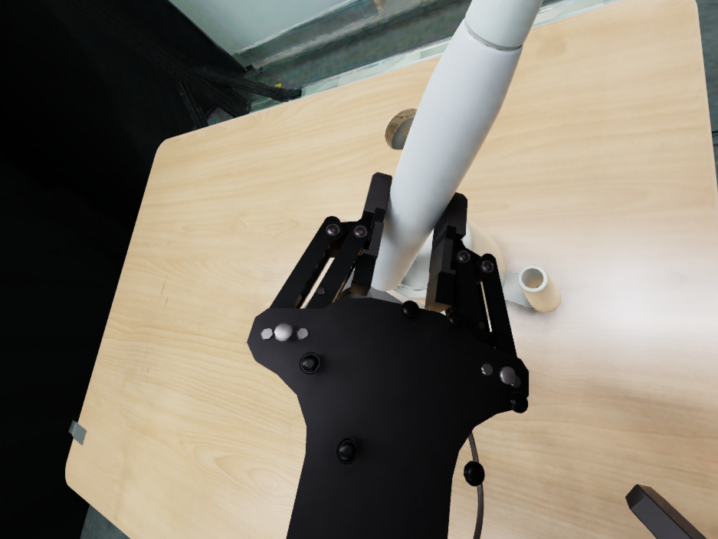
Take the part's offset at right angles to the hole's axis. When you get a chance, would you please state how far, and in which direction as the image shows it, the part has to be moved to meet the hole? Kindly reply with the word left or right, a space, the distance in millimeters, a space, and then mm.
left 9 mm
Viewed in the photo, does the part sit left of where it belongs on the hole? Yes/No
No
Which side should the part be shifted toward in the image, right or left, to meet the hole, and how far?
Left, 9 mm
